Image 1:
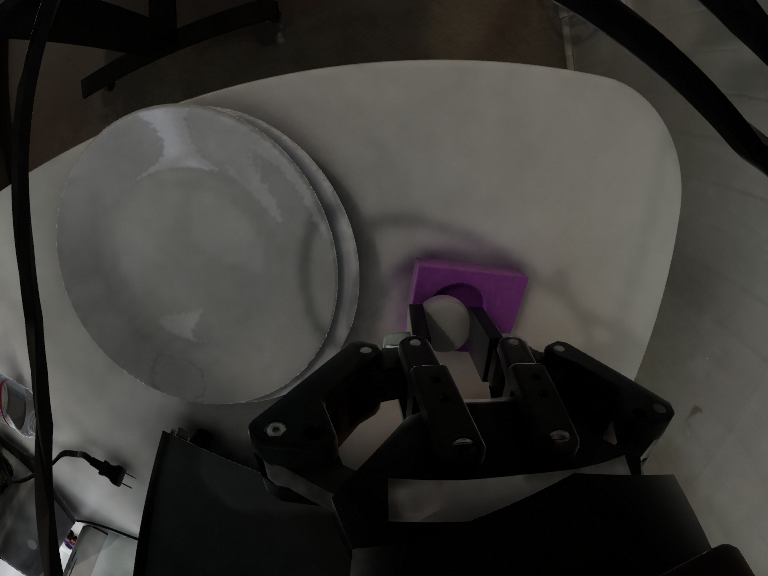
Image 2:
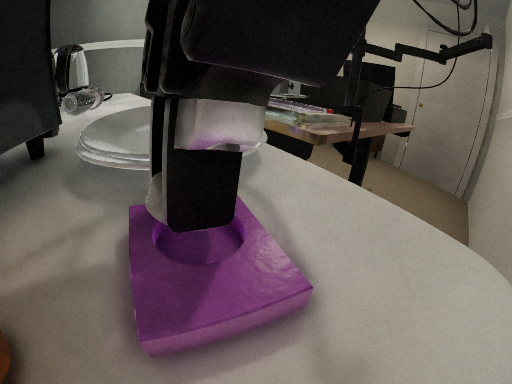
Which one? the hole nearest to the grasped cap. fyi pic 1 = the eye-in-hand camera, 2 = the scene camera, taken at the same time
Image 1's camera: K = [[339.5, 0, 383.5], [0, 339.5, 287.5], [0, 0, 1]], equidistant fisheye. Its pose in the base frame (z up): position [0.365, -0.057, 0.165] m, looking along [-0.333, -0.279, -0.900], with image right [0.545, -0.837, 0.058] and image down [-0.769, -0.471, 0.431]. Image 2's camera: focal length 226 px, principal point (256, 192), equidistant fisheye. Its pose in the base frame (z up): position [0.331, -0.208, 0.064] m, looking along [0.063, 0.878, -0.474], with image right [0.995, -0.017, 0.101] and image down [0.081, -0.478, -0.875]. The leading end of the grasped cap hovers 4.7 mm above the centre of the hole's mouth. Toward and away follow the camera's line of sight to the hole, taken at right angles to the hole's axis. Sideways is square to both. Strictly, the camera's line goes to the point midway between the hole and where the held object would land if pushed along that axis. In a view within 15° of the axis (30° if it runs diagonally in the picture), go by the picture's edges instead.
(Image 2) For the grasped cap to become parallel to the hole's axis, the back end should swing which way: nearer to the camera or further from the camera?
Nearer
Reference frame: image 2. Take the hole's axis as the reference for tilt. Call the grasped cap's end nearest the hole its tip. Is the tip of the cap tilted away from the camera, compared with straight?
No
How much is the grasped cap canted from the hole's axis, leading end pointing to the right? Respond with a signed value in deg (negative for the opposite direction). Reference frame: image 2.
-17
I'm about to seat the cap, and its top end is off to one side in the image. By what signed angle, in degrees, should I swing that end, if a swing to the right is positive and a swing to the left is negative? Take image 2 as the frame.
-17°
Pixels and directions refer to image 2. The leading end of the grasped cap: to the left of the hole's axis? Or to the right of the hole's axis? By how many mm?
5.4 mm left
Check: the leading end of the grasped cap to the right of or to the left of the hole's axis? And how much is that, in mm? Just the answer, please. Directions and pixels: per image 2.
5.4 mm left
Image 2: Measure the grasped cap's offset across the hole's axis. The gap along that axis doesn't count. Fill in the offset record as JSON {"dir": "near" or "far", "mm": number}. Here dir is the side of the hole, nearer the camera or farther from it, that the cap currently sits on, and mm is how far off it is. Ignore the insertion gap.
{"dir": "far", "mm": 7.4}
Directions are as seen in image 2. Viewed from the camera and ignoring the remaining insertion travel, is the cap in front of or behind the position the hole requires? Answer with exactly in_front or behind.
behind
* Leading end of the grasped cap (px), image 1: (441, 322)
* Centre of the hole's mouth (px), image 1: (456, 312)
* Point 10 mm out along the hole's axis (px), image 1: (460, 321)
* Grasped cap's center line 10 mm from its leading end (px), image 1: (446, 326)
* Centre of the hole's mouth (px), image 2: (198, 230)
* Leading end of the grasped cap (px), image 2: (182, 209)
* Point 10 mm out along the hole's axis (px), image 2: (197, 207)
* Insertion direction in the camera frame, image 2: [-0.10, 0.87, 0.47]
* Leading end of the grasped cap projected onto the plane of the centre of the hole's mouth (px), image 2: (183, 219)
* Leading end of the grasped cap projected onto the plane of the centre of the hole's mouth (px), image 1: (439, 317)
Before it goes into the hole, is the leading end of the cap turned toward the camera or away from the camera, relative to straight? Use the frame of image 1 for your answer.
away
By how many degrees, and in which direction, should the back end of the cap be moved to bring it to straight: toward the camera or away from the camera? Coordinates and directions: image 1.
15°, away from the camera
